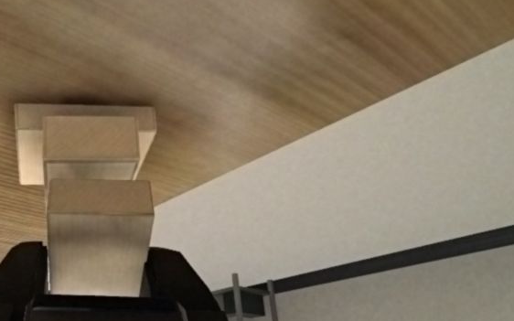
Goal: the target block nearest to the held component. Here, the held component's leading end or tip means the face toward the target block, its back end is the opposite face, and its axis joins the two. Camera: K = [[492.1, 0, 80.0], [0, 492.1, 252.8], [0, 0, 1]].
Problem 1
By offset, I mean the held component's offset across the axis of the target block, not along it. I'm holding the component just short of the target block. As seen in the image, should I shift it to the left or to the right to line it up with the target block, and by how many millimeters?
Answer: To the left, 2.6 mm

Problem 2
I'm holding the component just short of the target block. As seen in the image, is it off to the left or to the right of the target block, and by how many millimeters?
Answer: To the right, 2.6 mm

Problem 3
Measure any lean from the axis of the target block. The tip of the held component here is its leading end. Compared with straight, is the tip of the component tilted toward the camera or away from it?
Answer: The tip is tilted 26° away from the camera.

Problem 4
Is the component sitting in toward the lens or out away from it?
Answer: in
